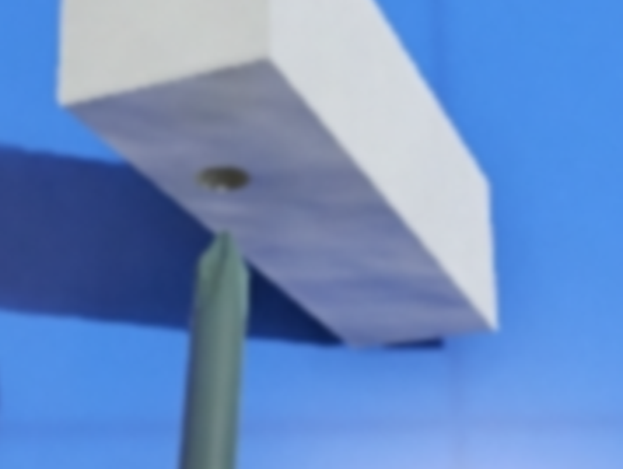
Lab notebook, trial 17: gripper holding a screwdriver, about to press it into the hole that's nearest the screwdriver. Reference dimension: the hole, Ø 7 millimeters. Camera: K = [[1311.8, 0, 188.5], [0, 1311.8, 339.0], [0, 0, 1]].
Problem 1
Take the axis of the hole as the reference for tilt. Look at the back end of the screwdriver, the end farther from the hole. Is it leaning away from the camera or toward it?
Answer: Toward it
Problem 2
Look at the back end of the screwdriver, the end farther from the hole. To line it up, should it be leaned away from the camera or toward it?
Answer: Away
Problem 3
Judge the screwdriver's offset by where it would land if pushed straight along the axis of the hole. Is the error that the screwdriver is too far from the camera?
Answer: No
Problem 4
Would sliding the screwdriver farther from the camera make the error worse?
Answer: No
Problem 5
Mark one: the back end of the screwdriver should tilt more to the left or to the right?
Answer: right
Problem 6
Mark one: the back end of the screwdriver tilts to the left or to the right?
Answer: left
